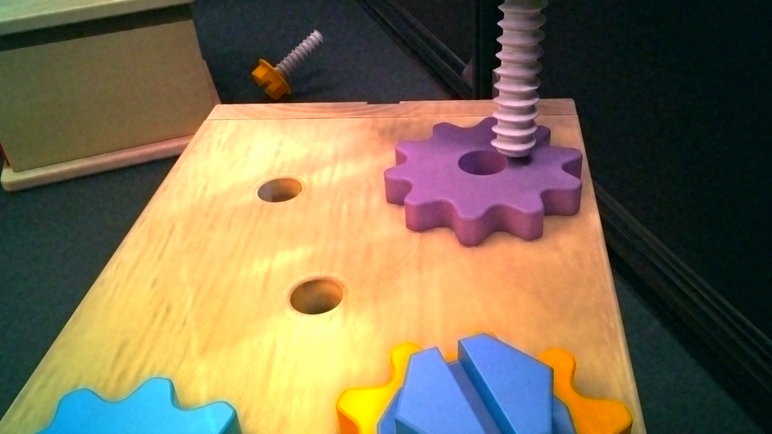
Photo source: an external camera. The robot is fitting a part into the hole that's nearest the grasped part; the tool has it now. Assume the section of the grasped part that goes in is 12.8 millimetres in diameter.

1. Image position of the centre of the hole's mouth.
[482, 162]
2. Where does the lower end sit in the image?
[510, 149]
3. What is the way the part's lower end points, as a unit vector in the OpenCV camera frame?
[0.02, 0.88, 0.48]
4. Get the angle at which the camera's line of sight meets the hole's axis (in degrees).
59°
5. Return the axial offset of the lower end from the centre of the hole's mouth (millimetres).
3 mm
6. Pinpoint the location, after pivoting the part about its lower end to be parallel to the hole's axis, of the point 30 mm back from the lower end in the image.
[513, 43]
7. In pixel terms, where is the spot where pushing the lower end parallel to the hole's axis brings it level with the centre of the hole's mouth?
[510, 159]
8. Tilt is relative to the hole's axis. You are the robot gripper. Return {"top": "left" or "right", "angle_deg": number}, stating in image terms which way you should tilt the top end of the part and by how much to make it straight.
{"top": "left", "angle_deg": 2}
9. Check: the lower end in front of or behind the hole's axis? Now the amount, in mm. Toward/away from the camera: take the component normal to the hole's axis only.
Behind, 2 mm
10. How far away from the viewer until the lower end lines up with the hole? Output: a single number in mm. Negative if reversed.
-2
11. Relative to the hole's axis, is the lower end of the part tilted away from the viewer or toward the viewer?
Toward
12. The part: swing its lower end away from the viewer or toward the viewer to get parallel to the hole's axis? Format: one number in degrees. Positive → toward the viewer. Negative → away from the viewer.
-6
